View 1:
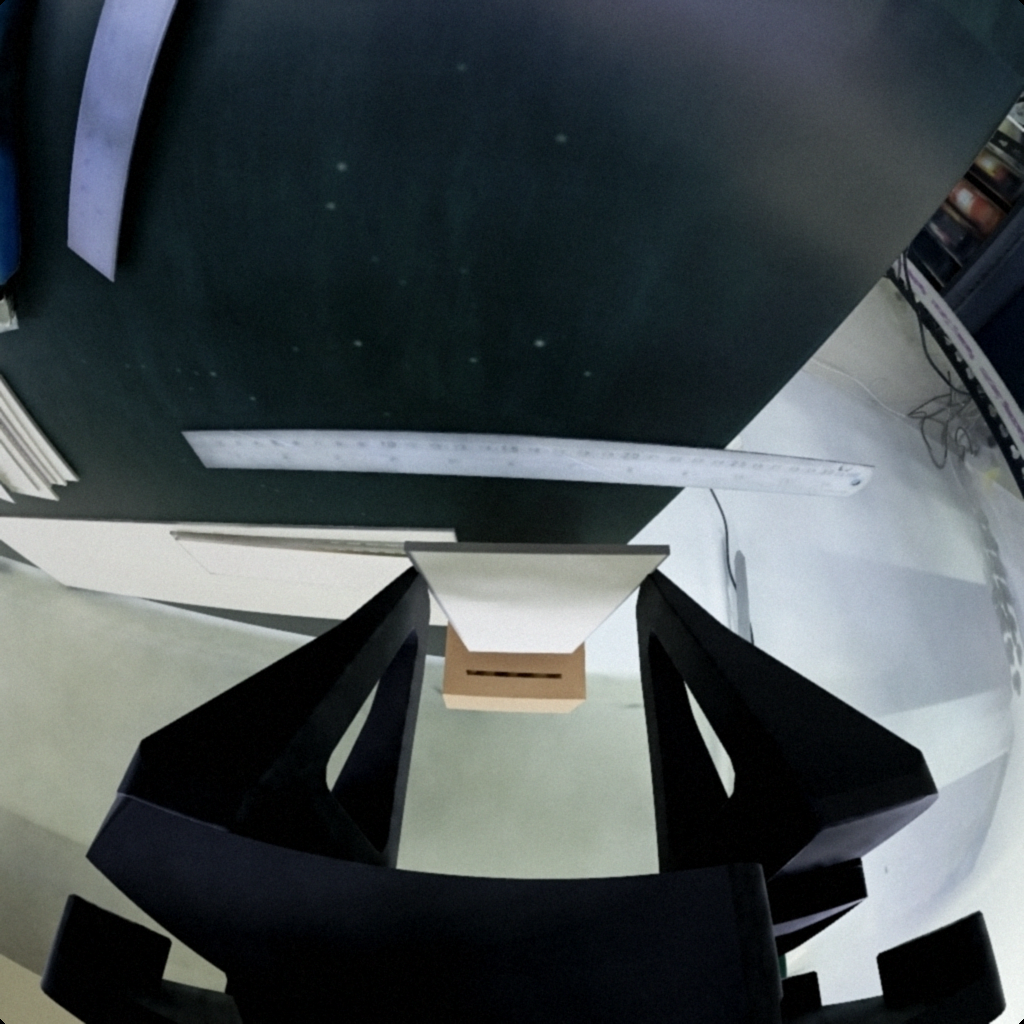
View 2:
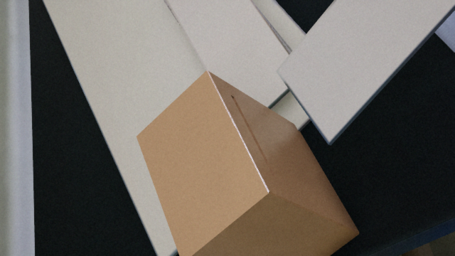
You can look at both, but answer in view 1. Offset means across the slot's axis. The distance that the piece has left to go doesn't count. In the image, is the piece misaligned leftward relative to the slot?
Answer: No

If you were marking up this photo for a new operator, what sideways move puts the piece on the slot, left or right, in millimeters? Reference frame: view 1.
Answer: Left, 1 mm

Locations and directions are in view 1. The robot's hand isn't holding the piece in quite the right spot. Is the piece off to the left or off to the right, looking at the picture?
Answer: It's off to the right.

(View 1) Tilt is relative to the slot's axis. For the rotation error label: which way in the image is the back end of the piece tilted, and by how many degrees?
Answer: Left, 4°

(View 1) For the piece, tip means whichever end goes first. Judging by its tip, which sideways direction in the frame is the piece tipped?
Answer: Right

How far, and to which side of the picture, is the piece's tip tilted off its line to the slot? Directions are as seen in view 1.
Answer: 4° to the right

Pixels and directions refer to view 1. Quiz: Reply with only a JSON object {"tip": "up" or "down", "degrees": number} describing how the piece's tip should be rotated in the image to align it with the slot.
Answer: {"tip": "down", "degrees": 8}

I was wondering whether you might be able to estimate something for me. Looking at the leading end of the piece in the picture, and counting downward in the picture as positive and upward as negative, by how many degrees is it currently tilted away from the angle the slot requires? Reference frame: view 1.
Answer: -8°

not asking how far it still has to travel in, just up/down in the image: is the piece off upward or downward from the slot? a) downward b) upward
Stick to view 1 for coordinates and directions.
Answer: b

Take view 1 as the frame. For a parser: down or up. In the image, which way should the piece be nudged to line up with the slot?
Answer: down
